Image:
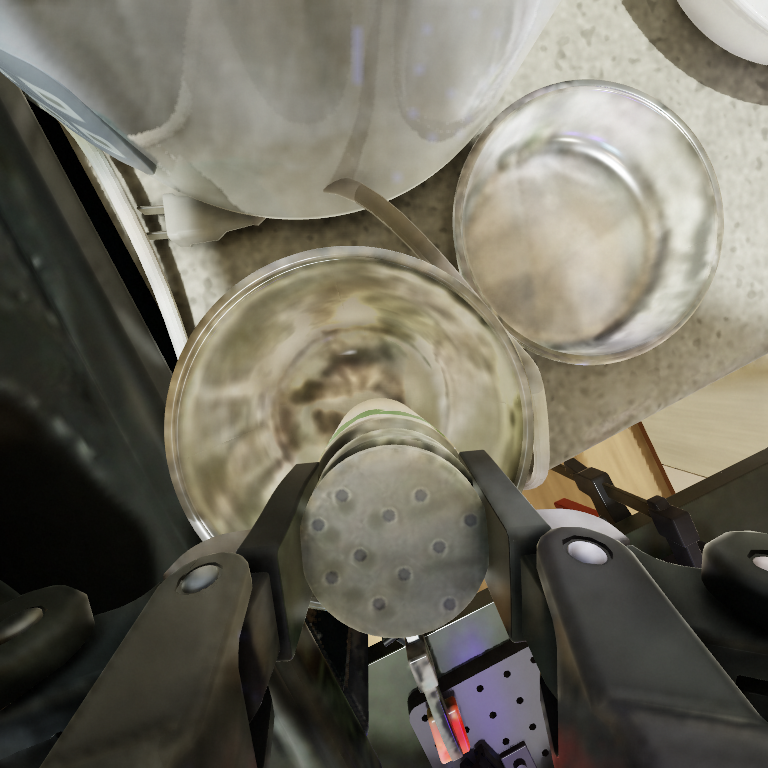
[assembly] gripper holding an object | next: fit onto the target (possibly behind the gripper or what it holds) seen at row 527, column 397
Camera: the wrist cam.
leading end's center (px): (394, 533)
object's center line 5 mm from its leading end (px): (395, 546)
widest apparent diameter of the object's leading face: 181 px
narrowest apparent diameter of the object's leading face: 177 px
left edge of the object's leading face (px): (305, 549)
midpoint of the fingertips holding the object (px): (392, 490)
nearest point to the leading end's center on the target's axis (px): (398, 533)
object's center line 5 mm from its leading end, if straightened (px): (396, 545)
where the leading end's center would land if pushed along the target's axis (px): (393, 527)
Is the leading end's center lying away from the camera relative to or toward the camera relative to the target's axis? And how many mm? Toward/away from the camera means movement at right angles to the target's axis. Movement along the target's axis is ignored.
toward, 0.3 mm
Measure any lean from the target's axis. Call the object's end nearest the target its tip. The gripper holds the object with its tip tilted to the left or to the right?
The tip is tilted to the right.
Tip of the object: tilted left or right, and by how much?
Right by 3°
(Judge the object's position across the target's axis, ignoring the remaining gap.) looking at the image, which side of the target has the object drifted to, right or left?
left
